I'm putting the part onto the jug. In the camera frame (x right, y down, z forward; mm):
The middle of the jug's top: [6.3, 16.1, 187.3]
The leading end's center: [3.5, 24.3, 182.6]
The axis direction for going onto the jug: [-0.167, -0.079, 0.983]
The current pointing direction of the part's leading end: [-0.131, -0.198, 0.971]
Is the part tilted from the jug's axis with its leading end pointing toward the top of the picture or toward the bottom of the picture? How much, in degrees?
up, 7 degrees

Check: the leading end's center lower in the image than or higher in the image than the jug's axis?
lower

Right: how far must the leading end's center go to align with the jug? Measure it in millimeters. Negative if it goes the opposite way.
3.6

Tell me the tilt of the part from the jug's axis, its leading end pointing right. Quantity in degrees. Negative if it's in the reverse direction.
2
